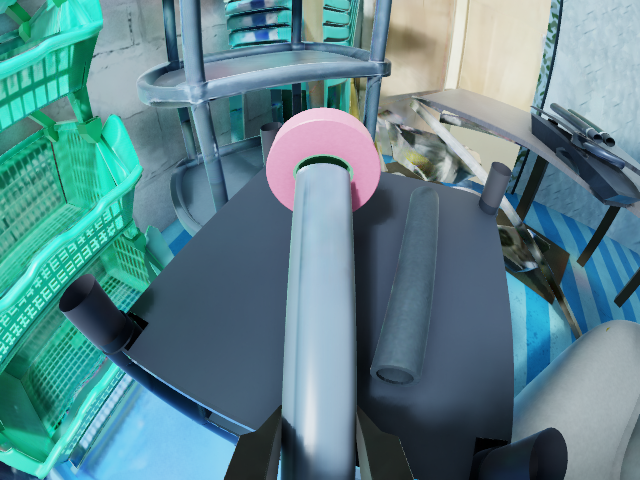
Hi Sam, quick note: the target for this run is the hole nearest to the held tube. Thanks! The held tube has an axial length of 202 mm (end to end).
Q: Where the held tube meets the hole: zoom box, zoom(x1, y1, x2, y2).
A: zoom(140, 60, 450, 370)
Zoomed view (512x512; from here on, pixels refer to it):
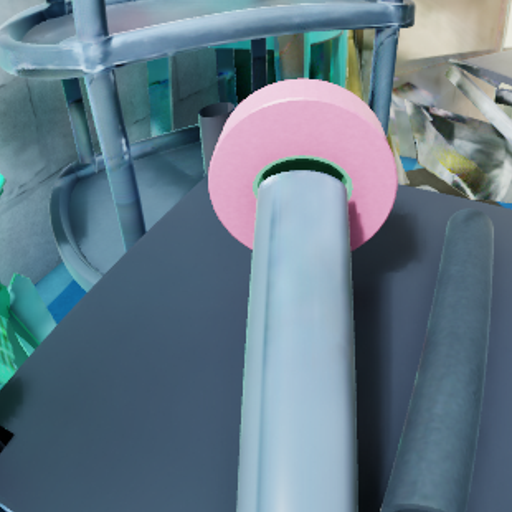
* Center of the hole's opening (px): x=302, y=188
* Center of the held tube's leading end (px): x=302, y=192
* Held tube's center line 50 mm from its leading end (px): x=300, y=312
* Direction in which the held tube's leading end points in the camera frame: [0.02, -0.87, 0.49]
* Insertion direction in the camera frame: [0.01, -0.67, 0.74]
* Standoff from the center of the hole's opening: 7 mm
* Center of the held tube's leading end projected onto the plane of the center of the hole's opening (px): x=302, y=184
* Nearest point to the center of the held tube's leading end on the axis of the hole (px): x=302, y=196
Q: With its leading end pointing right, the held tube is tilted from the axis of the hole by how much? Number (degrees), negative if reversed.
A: 0.3
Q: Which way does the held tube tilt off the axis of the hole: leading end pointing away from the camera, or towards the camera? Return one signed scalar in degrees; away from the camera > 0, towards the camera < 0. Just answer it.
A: -18.6
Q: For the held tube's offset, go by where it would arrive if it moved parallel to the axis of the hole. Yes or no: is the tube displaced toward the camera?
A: Yes
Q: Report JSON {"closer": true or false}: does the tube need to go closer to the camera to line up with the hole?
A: {"closer": false}
